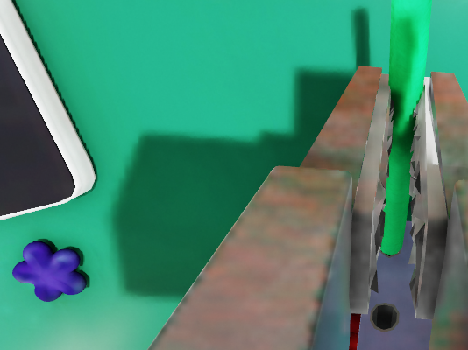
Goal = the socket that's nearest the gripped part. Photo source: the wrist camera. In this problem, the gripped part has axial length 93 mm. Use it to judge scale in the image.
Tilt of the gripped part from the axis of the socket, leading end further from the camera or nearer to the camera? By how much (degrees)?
0°
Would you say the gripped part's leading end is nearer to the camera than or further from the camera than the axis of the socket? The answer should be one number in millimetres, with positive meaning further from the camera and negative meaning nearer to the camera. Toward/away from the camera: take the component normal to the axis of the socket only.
+2.2
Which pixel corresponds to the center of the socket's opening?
(384, 316)
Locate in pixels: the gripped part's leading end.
(390, 246)
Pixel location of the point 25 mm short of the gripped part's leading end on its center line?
(395, 181)
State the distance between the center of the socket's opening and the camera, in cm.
13.4 cm
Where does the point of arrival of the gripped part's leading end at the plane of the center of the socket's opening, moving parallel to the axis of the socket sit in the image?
(384, 309)
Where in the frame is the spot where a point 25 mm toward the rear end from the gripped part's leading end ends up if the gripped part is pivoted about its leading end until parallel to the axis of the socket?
(396, 181)
